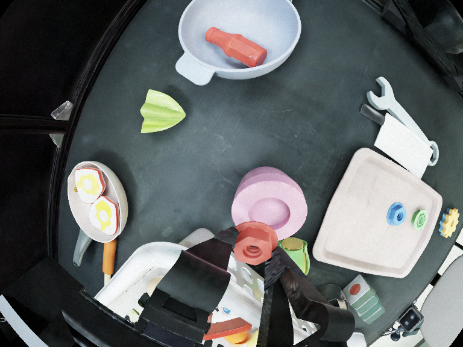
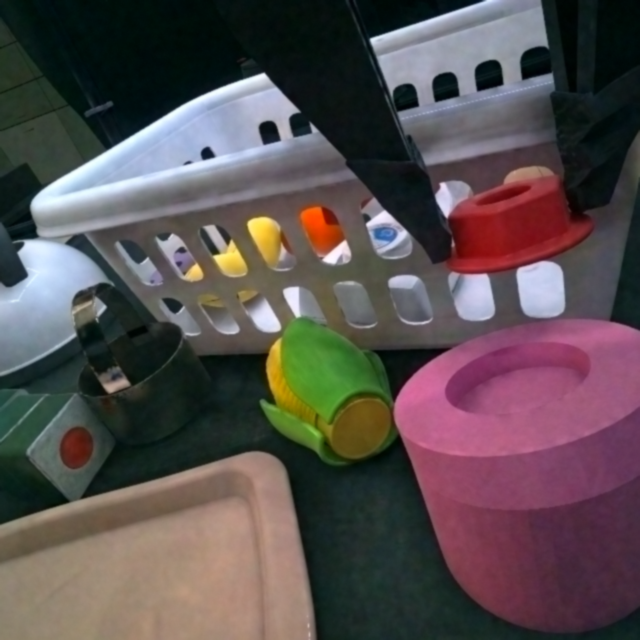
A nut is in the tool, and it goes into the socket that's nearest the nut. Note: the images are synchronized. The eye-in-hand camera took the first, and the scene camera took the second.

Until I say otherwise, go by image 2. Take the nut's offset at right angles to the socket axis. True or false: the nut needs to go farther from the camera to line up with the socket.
False
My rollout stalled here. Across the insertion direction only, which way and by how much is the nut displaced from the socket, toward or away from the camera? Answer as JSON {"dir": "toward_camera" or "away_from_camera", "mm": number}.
{"dir": "away_from_camera", "mm": 6.0}
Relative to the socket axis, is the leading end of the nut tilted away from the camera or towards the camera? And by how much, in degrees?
away, 3 degrees
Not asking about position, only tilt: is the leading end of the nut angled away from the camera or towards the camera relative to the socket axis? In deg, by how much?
away, 3 degrees
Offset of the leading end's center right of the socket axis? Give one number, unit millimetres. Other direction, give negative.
9.5
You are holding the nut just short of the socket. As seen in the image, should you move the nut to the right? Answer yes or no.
No
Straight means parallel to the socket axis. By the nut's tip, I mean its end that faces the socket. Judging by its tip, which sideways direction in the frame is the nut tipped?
Left
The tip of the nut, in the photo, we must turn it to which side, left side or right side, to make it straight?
right
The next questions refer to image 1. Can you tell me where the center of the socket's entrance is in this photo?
(269, 215)
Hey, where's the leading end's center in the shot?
(253, 240)
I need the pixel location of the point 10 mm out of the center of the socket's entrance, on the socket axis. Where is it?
(269, 222)
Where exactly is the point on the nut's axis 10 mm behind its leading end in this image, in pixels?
(252, 249)
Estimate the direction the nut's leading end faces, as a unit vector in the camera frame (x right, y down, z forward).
[0.16, -0.37, 0.92]
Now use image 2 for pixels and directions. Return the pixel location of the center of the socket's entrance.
(513, 375)
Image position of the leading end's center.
(515, 245)
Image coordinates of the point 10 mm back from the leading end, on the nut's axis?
(505, 206)
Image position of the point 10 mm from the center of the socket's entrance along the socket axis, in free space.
(502, 340)
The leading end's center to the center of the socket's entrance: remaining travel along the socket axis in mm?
30.5 mm
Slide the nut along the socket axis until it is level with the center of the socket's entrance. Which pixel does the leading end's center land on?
(549, 355)
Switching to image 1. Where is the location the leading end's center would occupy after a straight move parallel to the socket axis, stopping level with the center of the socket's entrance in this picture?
(255, 214)
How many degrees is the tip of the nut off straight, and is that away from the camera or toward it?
4°, away from the camera
